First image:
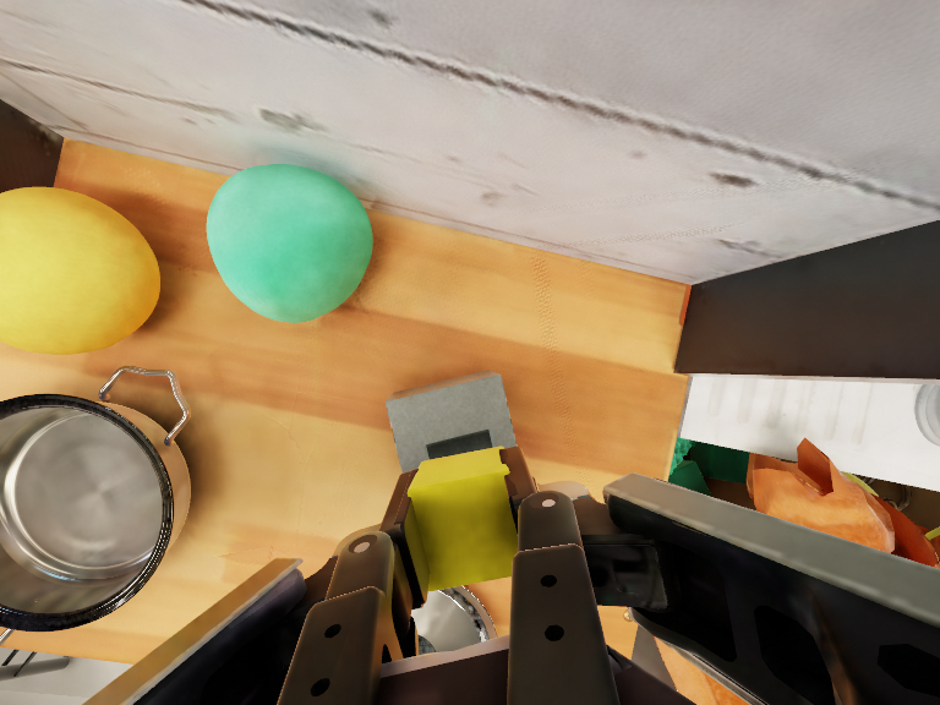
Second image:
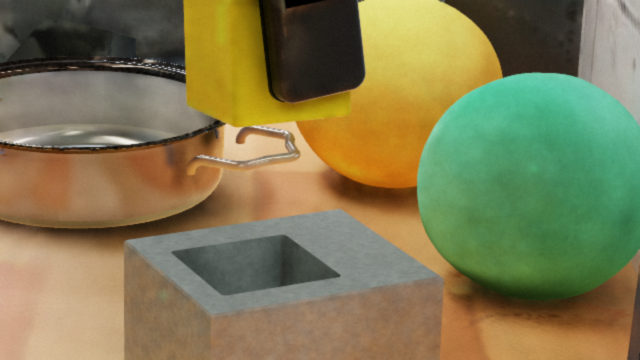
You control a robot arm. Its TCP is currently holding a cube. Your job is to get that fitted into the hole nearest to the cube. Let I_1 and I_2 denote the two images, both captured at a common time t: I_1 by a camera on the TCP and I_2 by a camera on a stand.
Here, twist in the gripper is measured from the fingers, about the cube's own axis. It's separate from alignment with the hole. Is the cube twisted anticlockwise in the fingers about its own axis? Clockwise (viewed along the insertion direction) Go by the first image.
No

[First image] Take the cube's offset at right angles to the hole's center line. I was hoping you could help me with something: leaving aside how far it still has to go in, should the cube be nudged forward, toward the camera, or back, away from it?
back

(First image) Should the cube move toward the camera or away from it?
away

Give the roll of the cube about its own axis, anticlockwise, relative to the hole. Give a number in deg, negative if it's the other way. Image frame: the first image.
-2

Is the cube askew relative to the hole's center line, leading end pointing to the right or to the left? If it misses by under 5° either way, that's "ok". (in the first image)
Right

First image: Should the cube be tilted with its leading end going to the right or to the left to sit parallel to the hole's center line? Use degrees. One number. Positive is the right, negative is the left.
-6
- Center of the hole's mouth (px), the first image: (465, 470)
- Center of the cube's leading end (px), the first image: (470, 494)
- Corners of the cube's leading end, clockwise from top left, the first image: (420, 460), (503, 444), (520, 527), (436, 543)
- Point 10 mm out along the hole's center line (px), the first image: (467, 477)
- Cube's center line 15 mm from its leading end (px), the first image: (469, 511)
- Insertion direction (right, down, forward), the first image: [-0.09, -0.01, 1.00]
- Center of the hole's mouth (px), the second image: (254, 263)
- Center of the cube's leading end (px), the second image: (267, 111)
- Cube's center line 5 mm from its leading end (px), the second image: (267, 90)
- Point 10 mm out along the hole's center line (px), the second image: (255, 223)
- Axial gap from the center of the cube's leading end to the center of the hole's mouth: 37 mm
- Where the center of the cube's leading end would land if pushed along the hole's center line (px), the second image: (264, 260)
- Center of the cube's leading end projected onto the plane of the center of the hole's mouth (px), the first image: (462, 464)

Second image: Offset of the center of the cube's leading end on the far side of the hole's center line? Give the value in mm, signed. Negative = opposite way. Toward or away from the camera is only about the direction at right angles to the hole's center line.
2

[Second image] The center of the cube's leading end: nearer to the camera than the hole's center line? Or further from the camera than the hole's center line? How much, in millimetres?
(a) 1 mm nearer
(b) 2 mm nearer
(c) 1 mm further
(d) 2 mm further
d
